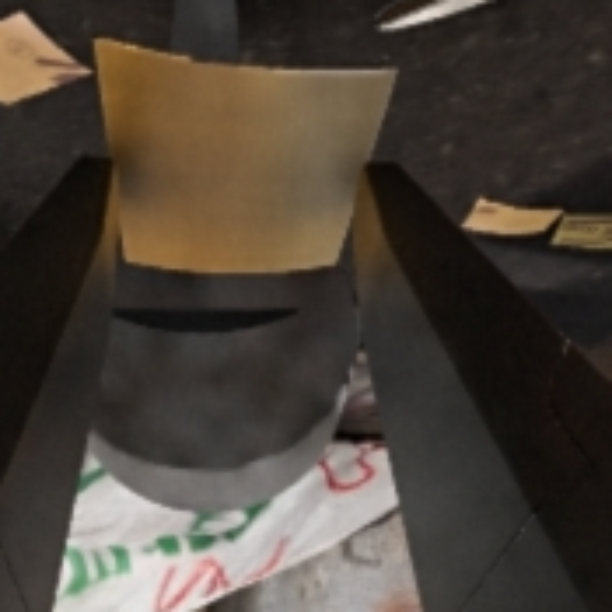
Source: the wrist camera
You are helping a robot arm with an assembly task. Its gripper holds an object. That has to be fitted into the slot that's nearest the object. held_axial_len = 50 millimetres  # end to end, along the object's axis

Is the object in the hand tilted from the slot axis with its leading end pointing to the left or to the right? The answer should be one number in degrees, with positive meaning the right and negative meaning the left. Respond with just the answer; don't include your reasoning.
0

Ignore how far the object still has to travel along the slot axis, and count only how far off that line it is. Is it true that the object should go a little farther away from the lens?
Yes

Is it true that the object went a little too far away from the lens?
No

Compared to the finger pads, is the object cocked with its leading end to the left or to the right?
right
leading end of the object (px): (231, 269)
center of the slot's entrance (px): (200, 321)
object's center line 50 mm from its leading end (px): (227, 46)
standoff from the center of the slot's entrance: 2.90 cm
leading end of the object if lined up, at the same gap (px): (192, 244)
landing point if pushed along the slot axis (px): (233, 343)
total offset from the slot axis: 0.64 cm
